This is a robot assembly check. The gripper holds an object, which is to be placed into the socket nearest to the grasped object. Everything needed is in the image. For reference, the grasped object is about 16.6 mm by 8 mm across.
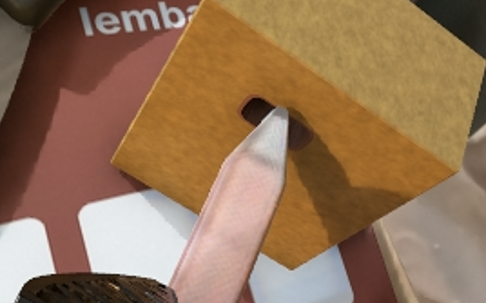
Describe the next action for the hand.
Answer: Swing the object's tail end 6° toward the viewer, pivoting on its leading end. Roll it 8° clockwise, as seen from its tail end. Move the object 11 mm away from the viewer. Then push it straight in.

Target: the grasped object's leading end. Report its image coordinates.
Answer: (282, 108)

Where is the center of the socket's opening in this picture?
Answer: (275, 123)

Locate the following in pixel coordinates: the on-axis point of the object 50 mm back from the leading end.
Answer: (212, 274)

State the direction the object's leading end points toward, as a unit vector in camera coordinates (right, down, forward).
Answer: [0.36, -0.87, 0.35]

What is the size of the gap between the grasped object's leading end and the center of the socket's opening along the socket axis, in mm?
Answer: 4 mm

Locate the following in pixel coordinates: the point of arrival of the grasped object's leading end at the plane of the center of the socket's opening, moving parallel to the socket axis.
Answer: (287, 99)

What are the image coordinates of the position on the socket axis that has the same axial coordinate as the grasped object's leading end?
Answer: (271, 133)

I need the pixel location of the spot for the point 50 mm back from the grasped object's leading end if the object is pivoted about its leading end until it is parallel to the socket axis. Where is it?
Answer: (214, 265)
